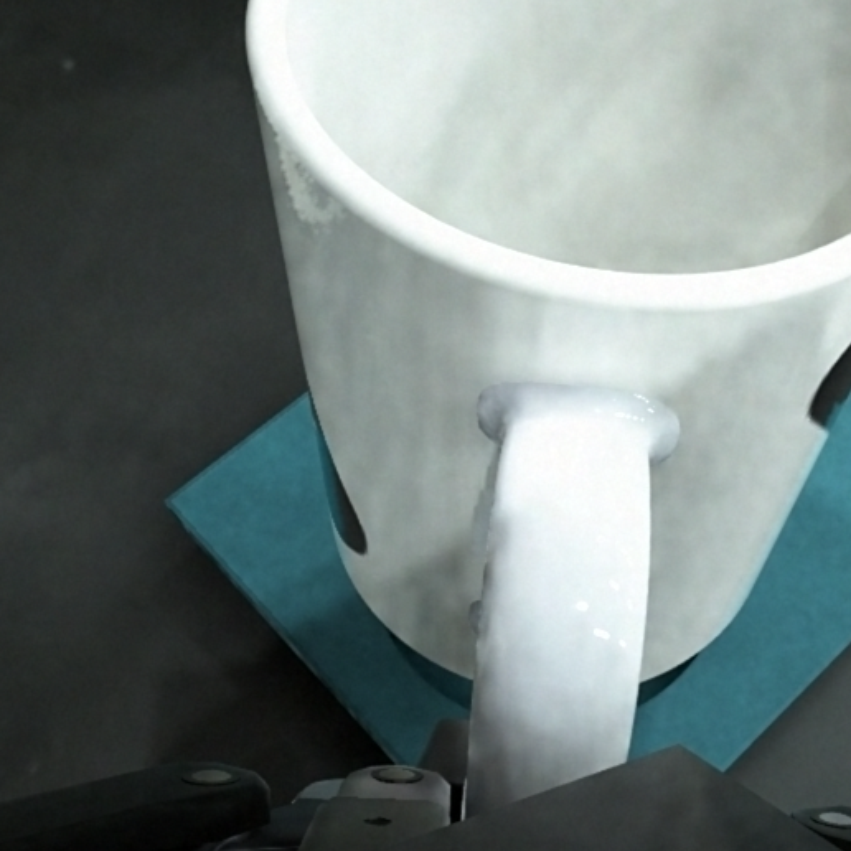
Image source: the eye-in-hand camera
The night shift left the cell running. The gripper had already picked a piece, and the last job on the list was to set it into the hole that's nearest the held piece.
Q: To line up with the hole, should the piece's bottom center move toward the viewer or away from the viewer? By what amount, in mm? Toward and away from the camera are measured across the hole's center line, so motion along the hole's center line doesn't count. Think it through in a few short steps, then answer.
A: Bottom at (553, 495), hole at (551, 548)
Gap along the axis ≈ 54.2 mm
Pushed straight in, it lands at (545, 576)
Its miss has a component of 28.3 px toward the viewer
Scale that way ≈ 4.01 px/mm
Offset = 28.3 / 4.01 = 7.1 mm
Answer: away, 7.1 mm
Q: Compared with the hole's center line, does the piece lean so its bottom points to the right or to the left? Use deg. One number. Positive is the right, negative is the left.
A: -1
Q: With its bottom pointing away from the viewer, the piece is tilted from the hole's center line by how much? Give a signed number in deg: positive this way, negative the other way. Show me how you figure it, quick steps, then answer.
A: Bottom at (553, 495)
50 mm back along its center line: (577, 325)
If it were straight, that would be at (565, 380)
The difference has a component of 58.5 px away from the viewer
At about 5.7 px/mm, that's 58.5 / 5.7 = 10.3 mm
Its top leans asin(10.3 / 50) = 12° that way, so its bottom points toward the viewer
Answer: -12
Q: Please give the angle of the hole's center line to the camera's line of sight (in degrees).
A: 18°
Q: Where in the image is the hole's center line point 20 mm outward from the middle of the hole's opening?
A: (554, 520)
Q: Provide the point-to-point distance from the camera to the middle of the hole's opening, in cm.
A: 28.3 cm
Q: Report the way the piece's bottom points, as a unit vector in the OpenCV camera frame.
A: [-0.12, 0.53, 0.84]
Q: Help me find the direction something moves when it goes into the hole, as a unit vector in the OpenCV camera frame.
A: [-0.09, 0.34, 0.94]
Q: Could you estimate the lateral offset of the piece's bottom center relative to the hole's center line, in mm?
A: 7.1 mm
